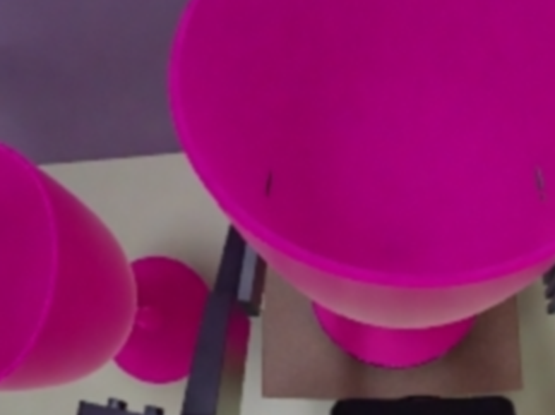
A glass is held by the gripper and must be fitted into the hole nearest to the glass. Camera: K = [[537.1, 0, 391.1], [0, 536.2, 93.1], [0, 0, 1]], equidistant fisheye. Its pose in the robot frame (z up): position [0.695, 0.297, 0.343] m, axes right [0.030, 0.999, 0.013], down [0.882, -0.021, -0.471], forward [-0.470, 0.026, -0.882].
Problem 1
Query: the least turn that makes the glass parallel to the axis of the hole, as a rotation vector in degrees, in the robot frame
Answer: [0, 5, 0]

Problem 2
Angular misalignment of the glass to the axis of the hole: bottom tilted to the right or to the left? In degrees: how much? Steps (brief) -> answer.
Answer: Bottom at (396, 282)
50 mm back along its center line: (399, 250)
If it were straight, that would be at (399, 262)
The difference has a component of 0.1 px to the left
At about 2.86 px/mm, that's 0.1 / 2.86 = 0.0 mm
Its top leans asin(0.0 / 50) = 0° that way
Answer: 0°

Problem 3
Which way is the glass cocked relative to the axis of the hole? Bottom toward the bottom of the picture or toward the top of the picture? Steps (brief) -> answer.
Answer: Bottom at (396, 282)
50 mm back along its center line: (399, 250)
If it were straight, that would be at (399, 262)
The difference has a component of 12.5 px toward the top of the picture
At about 2.77 px/mm, that's 12.5 / 2.77 = 4.5 mm
Its top leans asin(4.5 / 50) = 5° that way, so its bottom points toward the bottom of the picture
Answer: down

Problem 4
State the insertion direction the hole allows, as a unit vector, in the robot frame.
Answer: [0.00, 0.00, -1.00]
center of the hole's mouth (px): (396, 283)
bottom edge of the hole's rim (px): (396, 368)
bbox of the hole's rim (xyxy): [310, 201, 481, 368]
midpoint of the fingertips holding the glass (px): (405, 161)
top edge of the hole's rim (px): (396, 201)
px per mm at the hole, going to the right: 2.3
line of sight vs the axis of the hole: 8°
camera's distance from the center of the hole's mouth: 24.3 cm
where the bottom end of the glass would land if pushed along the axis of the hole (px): (396, 283)
